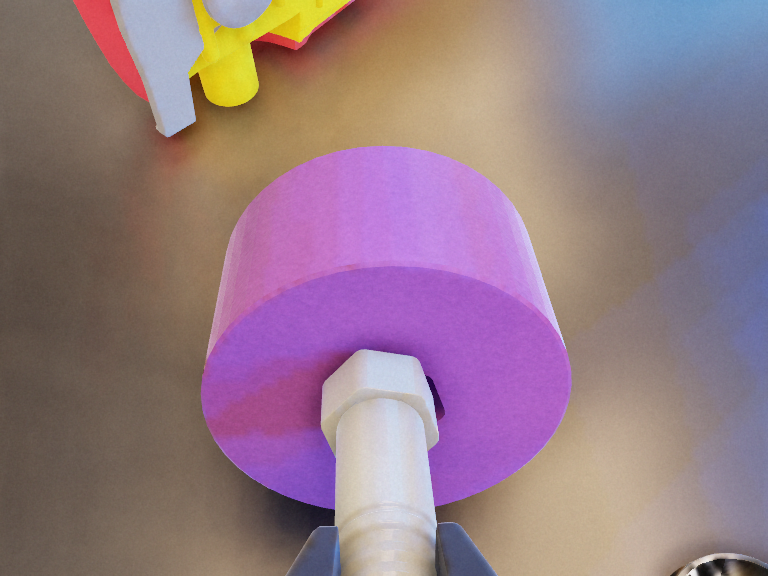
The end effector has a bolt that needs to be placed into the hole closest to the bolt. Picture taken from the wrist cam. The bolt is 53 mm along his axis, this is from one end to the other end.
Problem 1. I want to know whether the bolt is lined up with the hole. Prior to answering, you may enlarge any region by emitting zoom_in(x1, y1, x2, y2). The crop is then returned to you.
zoom_in(180, 196, 560, 576)
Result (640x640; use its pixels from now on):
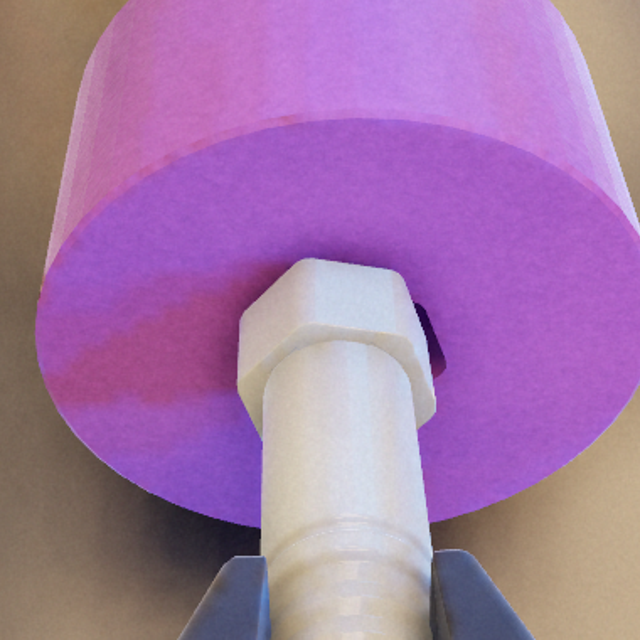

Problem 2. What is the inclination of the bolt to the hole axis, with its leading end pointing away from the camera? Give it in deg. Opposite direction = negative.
8.9

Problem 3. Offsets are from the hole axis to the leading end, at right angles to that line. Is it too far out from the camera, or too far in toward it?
Too far in toward the camera, 7.9 mm.

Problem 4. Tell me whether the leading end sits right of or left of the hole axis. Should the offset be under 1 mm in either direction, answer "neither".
Left

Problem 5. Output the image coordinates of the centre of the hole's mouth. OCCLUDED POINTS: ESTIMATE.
(350, 357)

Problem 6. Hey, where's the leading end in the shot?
(333, 331)

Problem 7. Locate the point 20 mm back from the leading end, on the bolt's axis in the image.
(341, 462)

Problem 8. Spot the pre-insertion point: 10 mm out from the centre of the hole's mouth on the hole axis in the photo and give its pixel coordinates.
(354, 427)

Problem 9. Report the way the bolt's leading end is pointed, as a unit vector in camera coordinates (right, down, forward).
[-0.04, -0.51, 0.86]

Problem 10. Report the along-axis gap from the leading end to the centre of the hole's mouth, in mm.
3.0

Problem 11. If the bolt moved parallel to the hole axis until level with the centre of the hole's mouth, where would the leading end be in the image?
(332, 311)

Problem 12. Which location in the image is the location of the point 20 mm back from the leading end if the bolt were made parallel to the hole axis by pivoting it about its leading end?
(342, 483)
